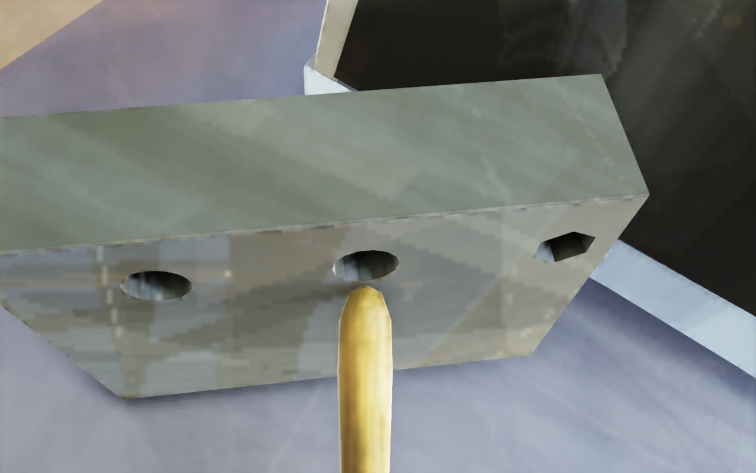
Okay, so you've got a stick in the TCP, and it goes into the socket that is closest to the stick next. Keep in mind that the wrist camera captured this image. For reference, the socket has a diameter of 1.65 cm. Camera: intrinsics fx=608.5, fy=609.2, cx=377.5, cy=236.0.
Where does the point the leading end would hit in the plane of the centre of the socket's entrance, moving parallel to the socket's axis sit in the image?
(364, 284)

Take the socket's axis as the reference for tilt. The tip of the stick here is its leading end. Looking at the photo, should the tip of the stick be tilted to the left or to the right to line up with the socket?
To the left.

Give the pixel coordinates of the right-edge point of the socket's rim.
(399, 262)

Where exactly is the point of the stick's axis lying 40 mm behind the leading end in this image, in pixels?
(364, 448)

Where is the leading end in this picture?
(365, 288)

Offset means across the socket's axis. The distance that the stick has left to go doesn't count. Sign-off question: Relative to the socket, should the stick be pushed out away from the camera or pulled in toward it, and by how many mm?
In toward the camera, 10 mm

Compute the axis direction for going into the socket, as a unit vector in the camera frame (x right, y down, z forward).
[-0.12, -0.86, 0.49]

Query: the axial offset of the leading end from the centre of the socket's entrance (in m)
0.001 m

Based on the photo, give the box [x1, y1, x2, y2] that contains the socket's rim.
[332, 250, 399, 281]

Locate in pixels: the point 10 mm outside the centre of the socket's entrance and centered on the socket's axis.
(370, 303)

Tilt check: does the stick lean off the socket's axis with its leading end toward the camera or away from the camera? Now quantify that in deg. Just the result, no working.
away, 1.0°

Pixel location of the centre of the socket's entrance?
(365, 266)
